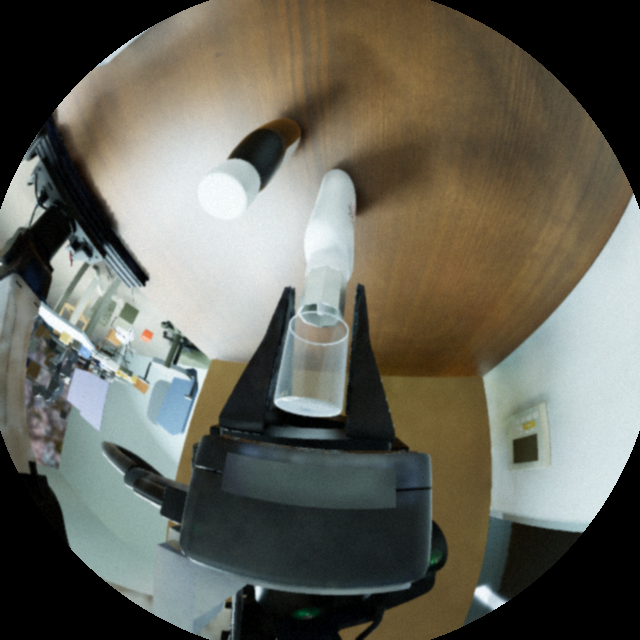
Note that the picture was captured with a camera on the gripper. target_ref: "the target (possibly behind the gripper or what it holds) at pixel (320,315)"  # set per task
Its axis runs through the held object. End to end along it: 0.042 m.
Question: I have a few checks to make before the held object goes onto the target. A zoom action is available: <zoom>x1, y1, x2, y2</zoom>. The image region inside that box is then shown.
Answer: <zoom>230, 260, 400, 430</zoom>
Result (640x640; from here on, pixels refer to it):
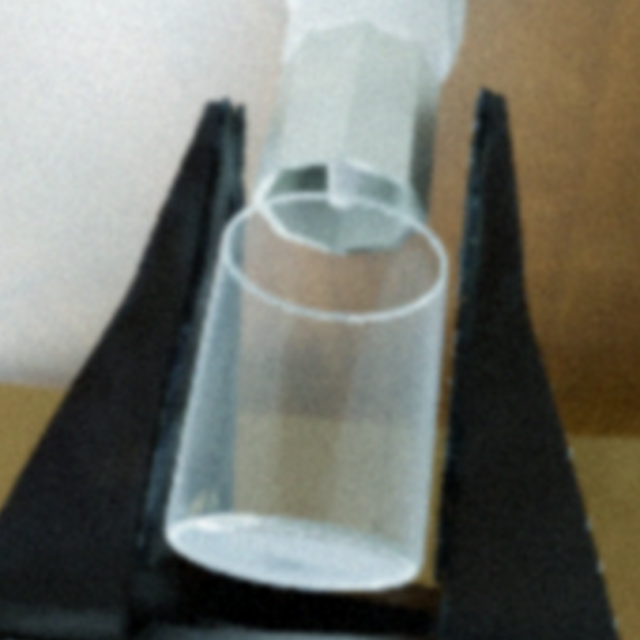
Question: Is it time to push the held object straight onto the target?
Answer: Not yet. Tilt the held object's back end 2.5° to the far side, pivoting on its leading end. Shift the held object 2.3 mm to the far side. Then guide it straight on.
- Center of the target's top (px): (339, 208)
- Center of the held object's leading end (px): (334, 260)
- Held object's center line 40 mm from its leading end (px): (293, 548)
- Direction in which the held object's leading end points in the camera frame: [0.12, -0.81, 0.57]
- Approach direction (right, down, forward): [0.13, -0.83, 0.54]
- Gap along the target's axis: 10.0 mm
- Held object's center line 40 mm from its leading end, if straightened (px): (289, 550)
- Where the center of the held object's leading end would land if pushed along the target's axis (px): (343, 200)
